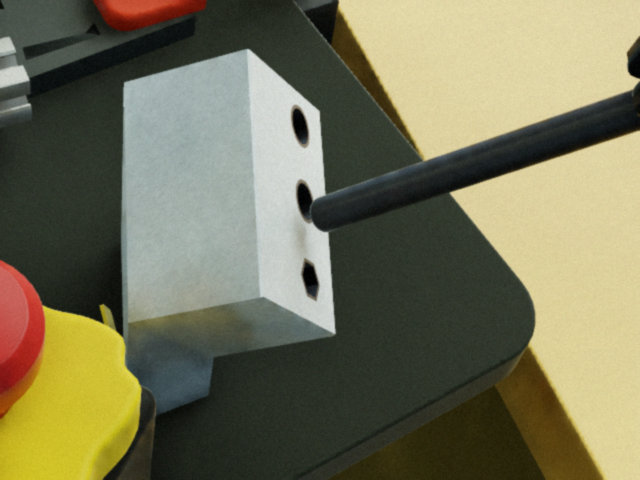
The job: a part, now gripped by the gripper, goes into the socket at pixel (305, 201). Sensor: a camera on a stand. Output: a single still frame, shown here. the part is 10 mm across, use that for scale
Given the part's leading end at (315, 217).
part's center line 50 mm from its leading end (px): (476, 163)
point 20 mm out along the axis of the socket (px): (370, 186)
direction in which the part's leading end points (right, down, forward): [-0.83, 0.27, 0.50]
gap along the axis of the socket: 5 mm
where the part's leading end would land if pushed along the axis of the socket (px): (299, 220)

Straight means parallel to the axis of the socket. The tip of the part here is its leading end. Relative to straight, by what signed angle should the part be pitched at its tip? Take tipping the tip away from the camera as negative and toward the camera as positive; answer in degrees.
+8°

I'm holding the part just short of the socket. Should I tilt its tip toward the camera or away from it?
Toward the camera.

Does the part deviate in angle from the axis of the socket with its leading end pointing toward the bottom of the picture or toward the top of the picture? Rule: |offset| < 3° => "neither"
down

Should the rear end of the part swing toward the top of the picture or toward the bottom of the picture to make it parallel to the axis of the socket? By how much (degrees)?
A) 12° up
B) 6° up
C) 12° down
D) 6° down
D

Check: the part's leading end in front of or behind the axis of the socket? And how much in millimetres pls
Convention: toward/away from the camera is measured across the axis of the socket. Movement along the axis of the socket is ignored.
in front, 7 mm

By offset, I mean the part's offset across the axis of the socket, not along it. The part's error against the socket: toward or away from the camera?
Toward
